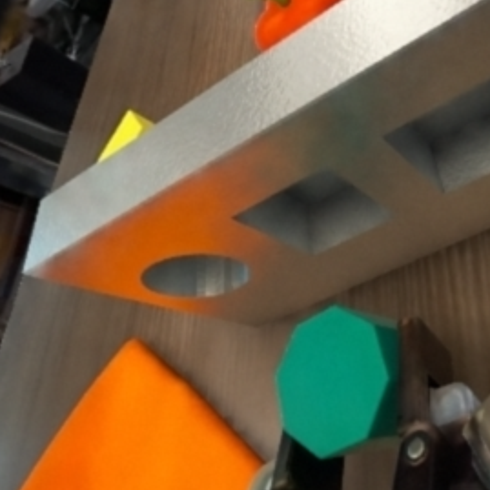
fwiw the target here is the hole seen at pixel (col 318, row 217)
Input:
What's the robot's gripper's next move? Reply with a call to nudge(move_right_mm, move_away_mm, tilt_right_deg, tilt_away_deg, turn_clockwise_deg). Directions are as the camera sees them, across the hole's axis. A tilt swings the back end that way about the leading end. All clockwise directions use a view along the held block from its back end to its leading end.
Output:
nudge(-6.6, -19.7, -6, 1, 2)
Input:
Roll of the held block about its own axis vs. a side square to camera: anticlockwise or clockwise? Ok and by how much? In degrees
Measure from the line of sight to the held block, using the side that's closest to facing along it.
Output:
Anticlockwise, 31°
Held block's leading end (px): [353, 323]
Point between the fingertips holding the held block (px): [371, 359]
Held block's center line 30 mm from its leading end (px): [378, 419]
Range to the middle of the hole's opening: 16.1 cm
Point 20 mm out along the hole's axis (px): [325, 272]
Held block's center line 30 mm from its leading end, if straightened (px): [368, 422]
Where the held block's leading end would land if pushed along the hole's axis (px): [341, 241]
